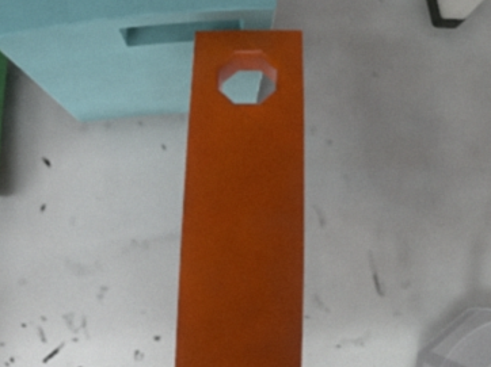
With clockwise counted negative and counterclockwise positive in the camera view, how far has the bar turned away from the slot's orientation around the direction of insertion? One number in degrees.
+5°
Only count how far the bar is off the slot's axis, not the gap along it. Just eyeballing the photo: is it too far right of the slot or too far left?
It's too far right.
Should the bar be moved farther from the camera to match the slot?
No
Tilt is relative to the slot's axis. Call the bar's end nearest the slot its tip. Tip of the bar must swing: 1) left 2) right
1
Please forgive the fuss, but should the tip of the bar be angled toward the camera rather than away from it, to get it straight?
Yes
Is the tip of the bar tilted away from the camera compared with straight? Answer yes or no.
yes
